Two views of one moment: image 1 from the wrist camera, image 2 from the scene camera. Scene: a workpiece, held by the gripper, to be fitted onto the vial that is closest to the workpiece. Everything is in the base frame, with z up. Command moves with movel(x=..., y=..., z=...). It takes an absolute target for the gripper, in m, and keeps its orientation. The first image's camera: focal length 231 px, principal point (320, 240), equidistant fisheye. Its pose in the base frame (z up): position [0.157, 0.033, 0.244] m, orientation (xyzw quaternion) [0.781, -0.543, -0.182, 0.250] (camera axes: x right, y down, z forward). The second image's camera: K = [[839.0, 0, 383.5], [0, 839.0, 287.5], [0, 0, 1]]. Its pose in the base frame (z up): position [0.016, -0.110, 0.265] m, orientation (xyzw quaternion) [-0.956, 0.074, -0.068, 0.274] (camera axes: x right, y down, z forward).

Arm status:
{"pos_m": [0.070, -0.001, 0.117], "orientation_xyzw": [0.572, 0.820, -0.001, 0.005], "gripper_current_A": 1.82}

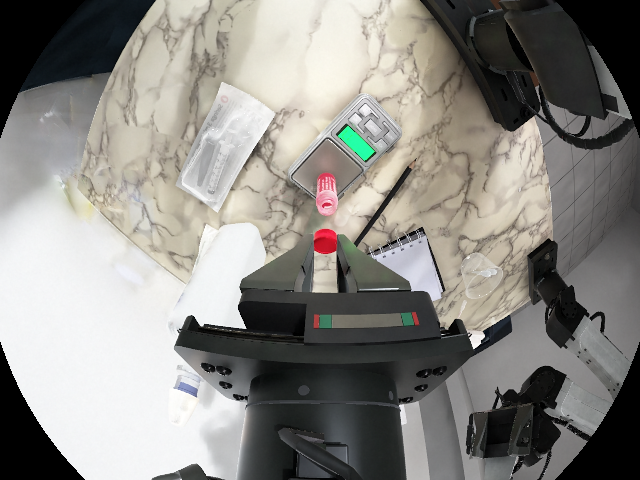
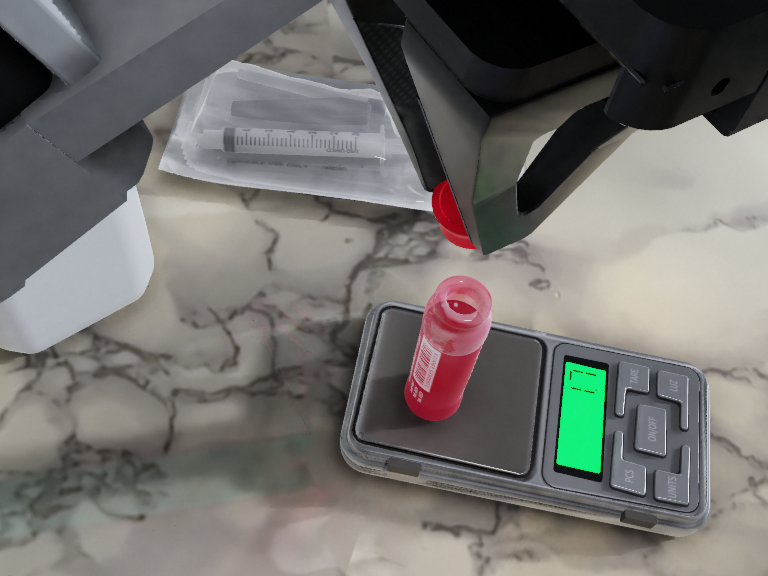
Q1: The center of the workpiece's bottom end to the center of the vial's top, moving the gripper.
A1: movel(x=0.074, y=-0.001, z=0.082)
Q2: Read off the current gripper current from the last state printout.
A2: 1.82 A
